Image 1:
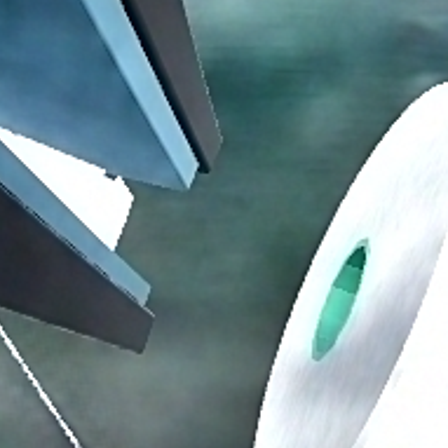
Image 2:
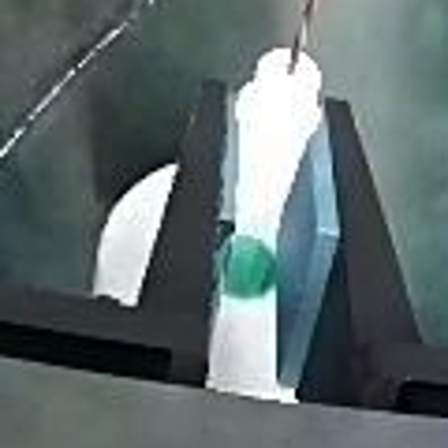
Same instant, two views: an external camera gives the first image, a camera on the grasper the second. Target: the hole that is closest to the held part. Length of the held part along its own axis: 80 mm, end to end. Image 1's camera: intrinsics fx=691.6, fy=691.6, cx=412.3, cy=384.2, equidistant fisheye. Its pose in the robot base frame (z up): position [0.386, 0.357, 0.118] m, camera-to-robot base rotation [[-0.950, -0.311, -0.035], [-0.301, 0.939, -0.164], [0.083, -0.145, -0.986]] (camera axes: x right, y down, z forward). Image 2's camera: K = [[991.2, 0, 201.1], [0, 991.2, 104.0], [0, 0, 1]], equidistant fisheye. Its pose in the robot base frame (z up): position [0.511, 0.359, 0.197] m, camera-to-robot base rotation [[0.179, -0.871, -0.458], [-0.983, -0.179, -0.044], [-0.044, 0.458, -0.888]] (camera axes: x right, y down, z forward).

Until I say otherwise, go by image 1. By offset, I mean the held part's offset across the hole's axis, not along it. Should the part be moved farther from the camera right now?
Yes
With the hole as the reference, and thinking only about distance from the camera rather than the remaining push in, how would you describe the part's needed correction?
Further from the camera
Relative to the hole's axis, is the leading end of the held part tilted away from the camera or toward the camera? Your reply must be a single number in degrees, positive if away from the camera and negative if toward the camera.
+9
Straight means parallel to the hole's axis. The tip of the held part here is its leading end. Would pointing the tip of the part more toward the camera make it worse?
No
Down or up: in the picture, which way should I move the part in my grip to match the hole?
up
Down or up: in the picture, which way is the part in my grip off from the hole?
down
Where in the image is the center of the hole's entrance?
(339, 298)
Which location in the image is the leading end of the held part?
(117, 233)
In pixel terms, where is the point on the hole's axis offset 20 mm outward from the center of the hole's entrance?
(182, 234)
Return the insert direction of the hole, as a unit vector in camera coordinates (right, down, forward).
[0.87, 0.34, 0.36]
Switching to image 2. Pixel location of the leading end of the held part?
(254, 187)
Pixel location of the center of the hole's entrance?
(243, 266)
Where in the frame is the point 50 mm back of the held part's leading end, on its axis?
(308, 8)
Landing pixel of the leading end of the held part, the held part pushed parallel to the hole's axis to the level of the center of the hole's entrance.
(228, 269)
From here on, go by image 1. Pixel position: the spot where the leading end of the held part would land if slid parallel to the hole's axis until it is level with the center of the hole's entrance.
(334, 320)
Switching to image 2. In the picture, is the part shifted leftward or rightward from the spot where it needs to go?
It's shifted leftward.
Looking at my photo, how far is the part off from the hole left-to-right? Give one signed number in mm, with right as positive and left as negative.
-2.7 mm
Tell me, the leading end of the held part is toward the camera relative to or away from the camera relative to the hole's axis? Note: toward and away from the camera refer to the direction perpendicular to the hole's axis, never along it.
toward
